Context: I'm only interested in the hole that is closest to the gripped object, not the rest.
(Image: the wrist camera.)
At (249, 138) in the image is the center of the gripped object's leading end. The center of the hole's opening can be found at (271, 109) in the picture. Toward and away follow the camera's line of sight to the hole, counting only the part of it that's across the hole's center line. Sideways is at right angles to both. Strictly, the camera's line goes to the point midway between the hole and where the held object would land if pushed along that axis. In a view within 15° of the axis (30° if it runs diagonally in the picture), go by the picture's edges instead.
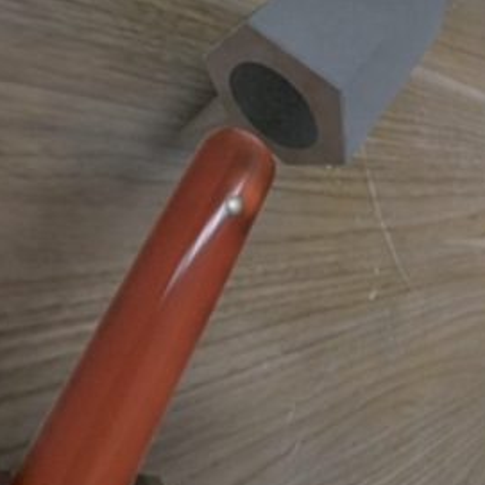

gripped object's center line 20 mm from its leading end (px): (199, 236)
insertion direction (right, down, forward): [0.60, -0.71, 0.37]
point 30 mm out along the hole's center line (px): (155, 236)
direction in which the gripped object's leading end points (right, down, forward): [0.40, -0.83, 0.38]
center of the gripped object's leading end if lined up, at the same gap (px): (251, 131)
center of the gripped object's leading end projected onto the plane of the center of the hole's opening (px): (268, 116)
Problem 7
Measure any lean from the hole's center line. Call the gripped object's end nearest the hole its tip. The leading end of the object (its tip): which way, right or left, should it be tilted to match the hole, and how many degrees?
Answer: Right, 14°
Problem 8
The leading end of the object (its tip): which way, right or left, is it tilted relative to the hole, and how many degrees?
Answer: Left, 14°
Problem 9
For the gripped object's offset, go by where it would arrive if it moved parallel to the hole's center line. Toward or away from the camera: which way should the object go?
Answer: Toward the camera
